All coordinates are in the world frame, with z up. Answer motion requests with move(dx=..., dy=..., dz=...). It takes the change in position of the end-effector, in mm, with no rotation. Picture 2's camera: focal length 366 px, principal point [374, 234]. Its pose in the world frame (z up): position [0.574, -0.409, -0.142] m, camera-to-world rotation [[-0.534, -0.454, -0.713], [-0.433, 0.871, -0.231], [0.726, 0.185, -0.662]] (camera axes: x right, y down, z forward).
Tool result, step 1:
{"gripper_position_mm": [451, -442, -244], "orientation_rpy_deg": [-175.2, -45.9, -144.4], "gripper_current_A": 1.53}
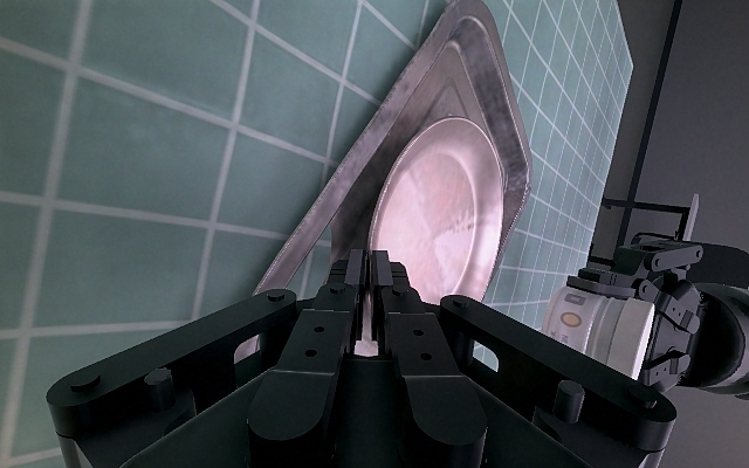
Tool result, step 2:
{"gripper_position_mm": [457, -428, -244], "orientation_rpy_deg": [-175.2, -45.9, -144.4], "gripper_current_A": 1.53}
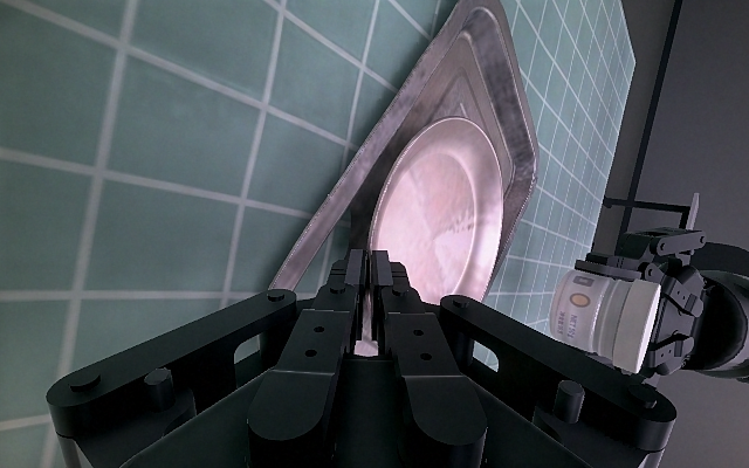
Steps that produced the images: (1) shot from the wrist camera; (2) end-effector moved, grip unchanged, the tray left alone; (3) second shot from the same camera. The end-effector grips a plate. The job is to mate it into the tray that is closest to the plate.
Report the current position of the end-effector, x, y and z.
[457, -428, -244]
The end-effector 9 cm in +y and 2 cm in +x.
move(dx=20, dy=90, dz=0)
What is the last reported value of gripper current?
1.53 A
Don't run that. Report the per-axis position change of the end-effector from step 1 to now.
[6, 14, 0]
